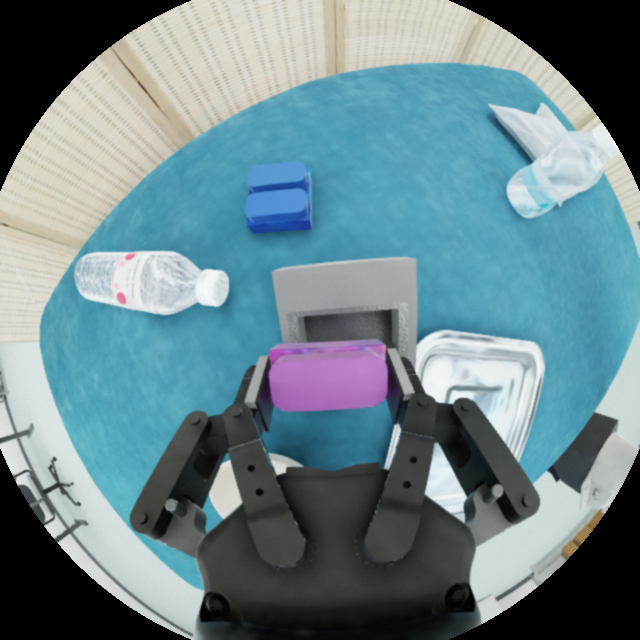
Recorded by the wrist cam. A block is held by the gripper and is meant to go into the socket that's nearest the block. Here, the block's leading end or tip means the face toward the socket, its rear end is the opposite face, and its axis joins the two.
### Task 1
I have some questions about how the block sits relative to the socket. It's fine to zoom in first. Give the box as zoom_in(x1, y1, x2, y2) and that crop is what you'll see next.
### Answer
zoom_in(200, 300, 410, 510)
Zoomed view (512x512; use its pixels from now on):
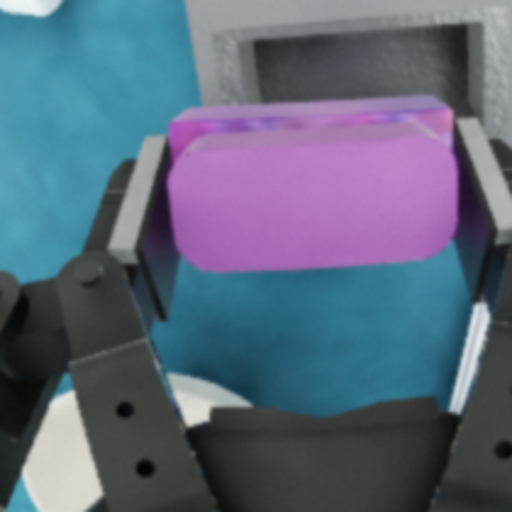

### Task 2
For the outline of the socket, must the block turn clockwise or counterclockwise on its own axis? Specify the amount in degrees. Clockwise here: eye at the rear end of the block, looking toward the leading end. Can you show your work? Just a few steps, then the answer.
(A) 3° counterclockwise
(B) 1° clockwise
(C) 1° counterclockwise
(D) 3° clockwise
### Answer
Across its leading end, its midline runs from [192, 166] to [434, 153]
Matched to the socket, that would run from [193, 171] to [434, 148]
So it's rolled about 3° clockwise
=> A

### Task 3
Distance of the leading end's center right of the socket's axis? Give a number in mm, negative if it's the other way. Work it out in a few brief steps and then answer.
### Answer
Leading end at [313, 161], socket at [365, 90]
Gap along the axis ≈ 13.4 mm
Pushed straight in, it lands at [316, 138]
Its miss has a component of 48.1 px left
Scale that way ≈ 3.75 px/mm
Offset = 48.1 / 3.75 = 12.8 mm
=> -12.8

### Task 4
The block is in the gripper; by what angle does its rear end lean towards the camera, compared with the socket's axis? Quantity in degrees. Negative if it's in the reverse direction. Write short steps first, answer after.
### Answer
Leading end at [313, 161]
30 mm back along its center line: [317, 199]
If it were straight, that would be at [306, 231]
The difference has a component of 29.6 px closer to the camera
At about 4.04 px/mm, that's 29.6 / 4.04 = 7.3 mm
Its rear end leans asin(7.3 / 30) = 14° that way, so its leading end points farther from the camera
=> +14

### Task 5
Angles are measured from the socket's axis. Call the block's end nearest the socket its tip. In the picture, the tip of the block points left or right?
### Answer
left

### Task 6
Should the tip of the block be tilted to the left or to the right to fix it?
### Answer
The tip should be tilted to the right.

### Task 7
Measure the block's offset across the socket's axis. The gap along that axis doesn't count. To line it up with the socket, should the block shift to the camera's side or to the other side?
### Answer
the camera's side

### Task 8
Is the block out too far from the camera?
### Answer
Yes

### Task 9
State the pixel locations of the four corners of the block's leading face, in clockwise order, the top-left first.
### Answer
[187, 106], [433, 94], [434, 210], [197, 222]

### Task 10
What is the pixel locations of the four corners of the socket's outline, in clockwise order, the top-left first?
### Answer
[236, 41], [483, 21], [483, 136], [253, 153]

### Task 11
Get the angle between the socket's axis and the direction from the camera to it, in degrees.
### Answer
22°

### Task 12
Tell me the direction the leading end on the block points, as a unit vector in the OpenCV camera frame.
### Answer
[0.01, -0.06, 1.00]
